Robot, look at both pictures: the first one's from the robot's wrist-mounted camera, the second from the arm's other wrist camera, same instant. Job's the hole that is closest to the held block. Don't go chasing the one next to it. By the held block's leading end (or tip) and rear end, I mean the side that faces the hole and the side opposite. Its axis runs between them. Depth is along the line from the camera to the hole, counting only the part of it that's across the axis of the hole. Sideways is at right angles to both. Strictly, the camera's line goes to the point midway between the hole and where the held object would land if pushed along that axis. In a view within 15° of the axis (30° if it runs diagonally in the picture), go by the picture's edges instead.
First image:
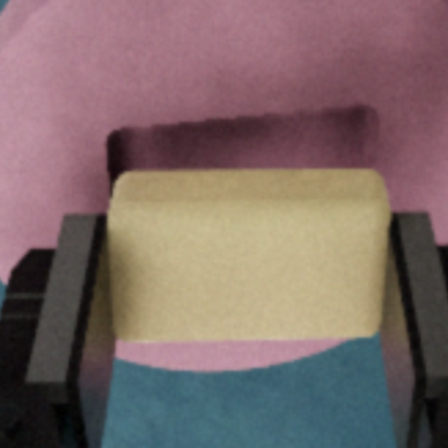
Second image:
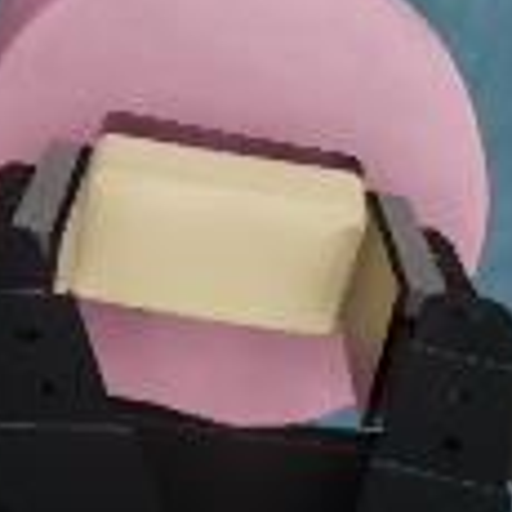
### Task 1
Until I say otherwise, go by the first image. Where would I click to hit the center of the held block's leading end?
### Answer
[248, 231]
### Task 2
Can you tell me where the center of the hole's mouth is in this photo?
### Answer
[244, 184]
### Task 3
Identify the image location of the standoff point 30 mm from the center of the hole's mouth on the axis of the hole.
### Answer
[273, 304]
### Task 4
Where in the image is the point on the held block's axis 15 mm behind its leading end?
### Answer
[248, 279]
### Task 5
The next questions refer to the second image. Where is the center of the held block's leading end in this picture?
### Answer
[218, 210]
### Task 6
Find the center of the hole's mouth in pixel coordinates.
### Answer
[219, 205]
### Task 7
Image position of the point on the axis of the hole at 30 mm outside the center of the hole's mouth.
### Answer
[189, 277]
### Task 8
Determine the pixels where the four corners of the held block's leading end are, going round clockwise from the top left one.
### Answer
[97, 125], [362, 168], [330, 285], [80, 245]
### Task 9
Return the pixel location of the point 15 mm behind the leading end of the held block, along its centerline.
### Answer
[214, 262]
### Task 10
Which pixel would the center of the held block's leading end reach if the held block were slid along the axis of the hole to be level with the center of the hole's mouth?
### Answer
[225, 191]
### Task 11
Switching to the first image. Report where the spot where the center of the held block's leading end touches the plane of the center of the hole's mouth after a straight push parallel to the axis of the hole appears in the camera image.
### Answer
[241, 198]
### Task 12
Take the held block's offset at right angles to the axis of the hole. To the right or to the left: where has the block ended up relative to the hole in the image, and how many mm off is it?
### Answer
To the left, 1.2 mm
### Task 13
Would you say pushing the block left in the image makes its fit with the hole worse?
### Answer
Yes
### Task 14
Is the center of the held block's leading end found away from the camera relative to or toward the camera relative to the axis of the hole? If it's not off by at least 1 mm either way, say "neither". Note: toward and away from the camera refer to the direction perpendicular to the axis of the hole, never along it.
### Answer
away
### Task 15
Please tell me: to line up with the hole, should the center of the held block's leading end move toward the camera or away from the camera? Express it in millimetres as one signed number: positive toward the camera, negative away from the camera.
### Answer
2.7
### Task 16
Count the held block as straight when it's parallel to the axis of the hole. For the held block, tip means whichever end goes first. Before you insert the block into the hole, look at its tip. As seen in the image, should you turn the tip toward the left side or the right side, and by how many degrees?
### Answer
The left side, 6 degrees
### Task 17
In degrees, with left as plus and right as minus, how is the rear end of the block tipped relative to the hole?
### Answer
+6°
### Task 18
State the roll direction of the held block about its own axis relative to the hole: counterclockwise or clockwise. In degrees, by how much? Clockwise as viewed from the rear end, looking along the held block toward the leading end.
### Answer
clockwise, 1°
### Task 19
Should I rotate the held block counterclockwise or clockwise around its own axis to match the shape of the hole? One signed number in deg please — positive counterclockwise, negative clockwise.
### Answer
1
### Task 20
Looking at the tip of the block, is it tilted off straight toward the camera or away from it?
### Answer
Away
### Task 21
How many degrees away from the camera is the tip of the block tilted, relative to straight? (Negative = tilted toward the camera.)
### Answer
12°
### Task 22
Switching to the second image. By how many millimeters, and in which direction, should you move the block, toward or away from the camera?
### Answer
3.0 mm away from the camera
